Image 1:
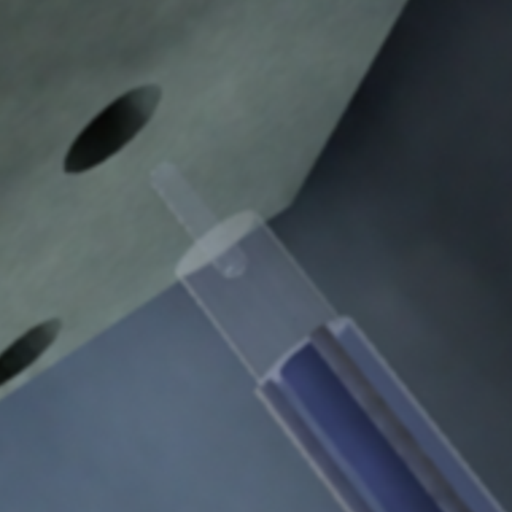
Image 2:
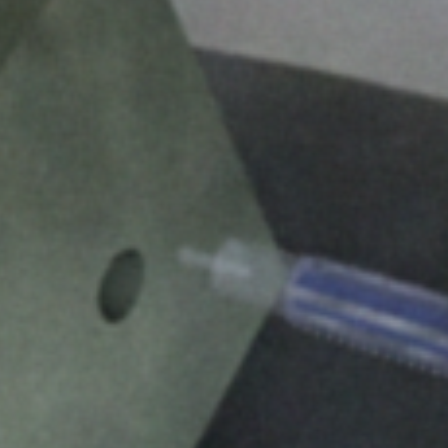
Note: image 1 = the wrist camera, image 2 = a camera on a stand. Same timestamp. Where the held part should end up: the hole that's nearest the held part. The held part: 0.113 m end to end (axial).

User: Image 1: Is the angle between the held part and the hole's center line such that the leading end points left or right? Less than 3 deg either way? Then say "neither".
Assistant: Right
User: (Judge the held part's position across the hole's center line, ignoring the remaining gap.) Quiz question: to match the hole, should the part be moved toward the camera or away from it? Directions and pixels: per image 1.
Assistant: Away from it
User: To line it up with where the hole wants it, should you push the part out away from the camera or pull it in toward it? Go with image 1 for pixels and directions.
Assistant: Push out
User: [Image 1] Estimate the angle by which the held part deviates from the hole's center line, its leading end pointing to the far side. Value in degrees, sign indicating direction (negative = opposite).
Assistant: +1
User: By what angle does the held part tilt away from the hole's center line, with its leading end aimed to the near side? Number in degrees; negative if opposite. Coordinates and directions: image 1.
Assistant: -1
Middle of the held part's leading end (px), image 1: (157, 166)
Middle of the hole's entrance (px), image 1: (113, 128)
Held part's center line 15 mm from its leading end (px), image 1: (274, 317)
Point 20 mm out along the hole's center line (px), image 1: (274, 307)
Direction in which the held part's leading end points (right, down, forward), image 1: [-0.61, -0.71, 0.35]
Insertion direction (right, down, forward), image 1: [-0.66, -0.68, 0.32]
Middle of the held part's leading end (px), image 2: (178, 252)
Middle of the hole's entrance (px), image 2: (121, 286)
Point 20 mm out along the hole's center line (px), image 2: (253, 330)
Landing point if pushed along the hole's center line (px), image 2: (134, 239)
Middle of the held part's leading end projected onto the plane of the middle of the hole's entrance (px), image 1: (101, 104)
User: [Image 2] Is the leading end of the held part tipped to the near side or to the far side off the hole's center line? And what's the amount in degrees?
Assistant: Far side, 4 deg
